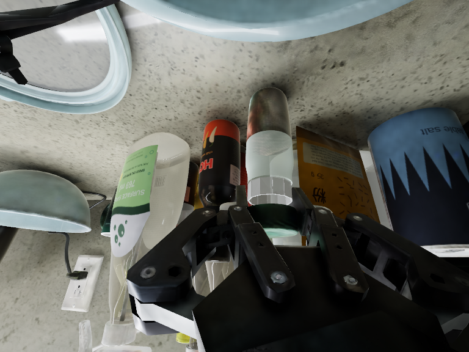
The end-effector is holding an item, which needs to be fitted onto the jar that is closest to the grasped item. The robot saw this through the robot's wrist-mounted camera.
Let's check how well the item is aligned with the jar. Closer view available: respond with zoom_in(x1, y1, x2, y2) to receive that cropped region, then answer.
zoom_in(210, 170, 310, 270)
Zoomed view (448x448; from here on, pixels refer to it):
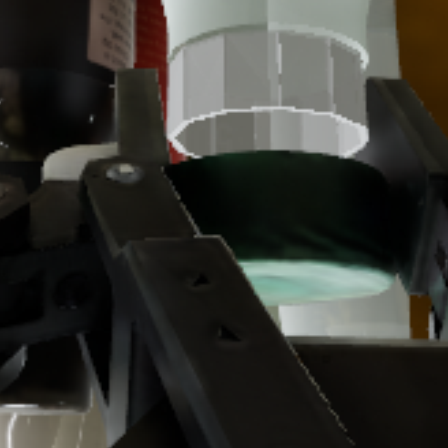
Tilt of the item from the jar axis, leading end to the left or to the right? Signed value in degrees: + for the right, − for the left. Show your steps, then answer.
Leading end at (264, 185)
10 mm back along its center line: (267, 242)
If it were straight, that would be at (265, 242)
The difference has a component of 1.8 px to the right
At about 5.97 px/mm, that's 1.8 / 5.97 = 0.3 mm
Its rear end leans asin(0.3 / 10) = 2° that way, so its leading end points to the left
Answer: -2
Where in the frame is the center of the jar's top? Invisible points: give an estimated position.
(267, 140)
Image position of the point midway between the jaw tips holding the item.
(253, 115)
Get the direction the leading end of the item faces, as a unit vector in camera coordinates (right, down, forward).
[0.02, -0.90, 0.43]
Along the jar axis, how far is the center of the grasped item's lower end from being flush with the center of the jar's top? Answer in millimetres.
9.2 mm
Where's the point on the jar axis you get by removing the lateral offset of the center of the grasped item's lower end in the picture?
(269, 190)
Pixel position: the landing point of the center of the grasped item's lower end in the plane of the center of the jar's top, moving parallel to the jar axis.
(263, 134)
